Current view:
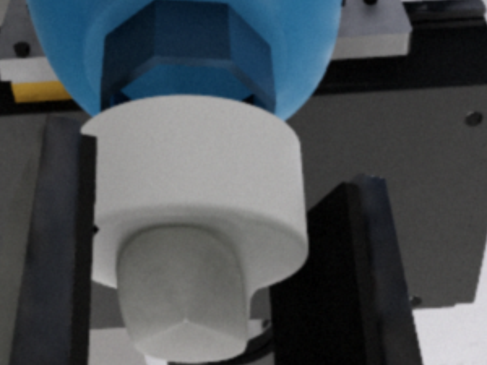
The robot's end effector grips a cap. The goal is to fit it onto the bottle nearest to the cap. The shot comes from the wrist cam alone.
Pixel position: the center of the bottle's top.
(186, 124)
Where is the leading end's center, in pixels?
(188, 153)
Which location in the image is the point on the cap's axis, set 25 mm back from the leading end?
(186, 326)
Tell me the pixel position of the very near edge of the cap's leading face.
(186, 94)
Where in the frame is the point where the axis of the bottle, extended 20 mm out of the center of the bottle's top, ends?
(188, 232)
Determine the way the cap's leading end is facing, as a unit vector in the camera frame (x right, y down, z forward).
[-0.01, -0.92, 0.40]
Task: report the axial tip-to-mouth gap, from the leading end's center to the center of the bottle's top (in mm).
5.9 mm
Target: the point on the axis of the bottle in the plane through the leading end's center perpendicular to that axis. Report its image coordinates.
(187, 153)
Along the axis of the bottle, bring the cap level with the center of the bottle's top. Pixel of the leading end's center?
(187, 124)
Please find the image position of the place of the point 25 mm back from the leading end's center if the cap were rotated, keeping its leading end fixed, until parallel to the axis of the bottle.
(189, 303)
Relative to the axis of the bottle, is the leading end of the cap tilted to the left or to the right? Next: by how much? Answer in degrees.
right, 1 degree
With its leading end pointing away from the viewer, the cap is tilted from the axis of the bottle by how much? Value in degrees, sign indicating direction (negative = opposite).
-16
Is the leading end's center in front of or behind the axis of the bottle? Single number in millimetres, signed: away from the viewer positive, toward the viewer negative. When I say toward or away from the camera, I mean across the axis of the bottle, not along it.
0.1
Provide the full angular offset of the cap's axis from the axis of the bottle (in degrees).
16 degrees
